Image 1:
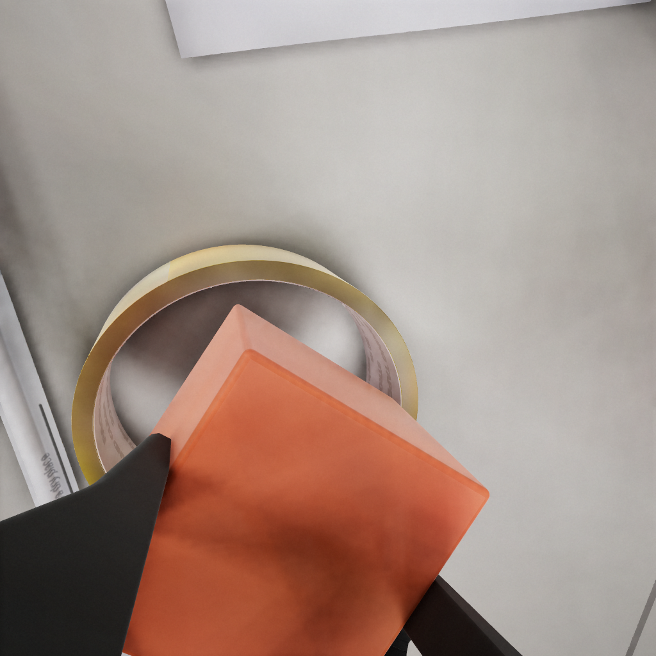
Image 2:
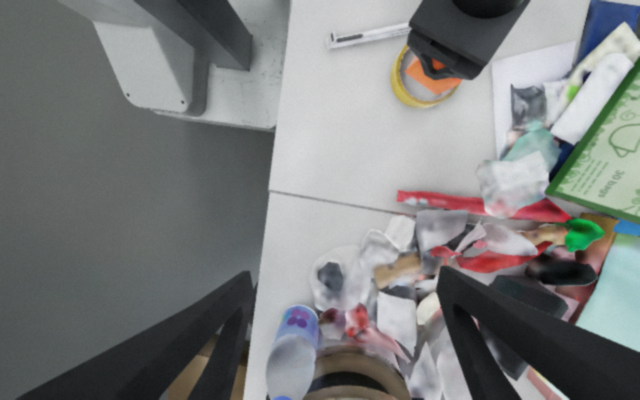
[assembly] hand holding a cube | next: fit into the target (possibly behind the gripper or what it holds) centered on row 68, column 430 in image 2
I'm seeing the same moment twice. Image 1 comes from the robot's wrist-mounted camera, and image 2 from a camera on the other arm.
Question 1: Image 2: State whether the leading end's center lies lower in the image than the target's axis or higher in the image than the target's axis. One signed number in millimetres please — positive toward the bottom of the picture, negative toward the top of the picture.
0.9

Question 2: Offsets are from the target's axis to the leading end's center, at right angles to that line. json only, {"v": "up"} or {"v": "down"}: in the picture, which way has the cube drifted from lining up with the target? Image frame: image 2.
{"v": "down"}

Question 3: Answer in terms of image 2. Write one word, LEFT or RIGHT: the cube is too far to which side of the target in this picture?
LEFT

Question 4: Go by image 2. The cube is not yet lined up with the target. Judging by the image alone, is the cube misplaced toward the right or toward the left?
Toward the left

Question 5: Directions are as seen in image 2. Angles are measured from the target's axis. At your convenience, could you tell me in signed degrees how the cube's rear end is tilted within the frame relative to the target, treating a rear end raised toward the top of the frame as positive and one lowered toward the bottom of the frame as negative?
+1.9°

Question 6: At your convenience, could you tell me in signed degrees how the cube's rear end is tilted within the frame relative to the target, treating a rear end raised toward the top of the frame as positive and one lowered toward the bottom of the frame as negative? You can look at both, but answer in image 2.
+1.9°

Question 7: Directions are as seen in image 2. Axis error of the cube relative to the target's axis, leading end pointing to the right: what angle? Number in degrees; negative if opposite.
-5.8

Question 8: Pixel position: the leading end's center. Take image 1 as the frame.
(263,437)

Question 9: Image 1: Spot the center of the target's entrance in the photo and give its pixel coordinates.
(257,421)

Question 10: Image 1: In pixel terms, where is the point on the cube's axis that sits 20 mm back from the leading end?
(271,474)

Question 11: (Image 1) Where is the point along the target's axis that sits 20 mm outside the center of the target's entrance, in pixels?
(266,462)

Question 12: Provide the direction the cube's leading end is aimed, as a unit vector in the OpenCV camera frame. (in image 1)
[-0.20, -0.18, 0.96]

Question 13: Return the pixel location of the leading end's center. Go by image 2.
(431,67)

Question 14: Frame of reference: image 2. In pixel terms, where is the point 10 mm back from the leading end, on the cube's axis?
(435,64)

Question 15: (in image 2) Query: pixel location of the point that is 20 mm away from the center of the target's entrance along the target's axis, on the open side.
(437,62)

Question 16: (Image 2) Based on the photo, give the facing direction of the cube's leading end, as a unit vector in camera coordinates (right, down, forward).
[-0.06, -0.14, 0.99]

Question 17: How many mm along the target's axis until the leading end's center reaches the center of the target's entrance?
6.4 mm

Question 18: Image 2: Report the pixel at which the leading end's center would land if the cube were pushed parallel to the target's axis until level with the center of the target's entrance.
(429,69)

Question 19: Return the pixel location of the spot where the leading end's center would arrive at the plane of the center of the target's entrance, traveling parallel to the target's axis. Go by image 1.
(261,426)

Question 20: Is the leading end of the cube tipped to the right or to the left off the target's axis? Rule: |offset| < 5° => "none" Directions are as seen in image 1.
none

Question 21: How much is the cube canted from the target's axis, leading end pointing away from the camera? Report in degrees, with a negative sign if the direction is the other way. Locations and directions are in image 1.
6.1

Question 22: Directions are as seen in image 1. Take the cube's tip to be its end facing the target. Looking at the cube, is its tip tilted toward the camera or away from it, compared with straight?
away
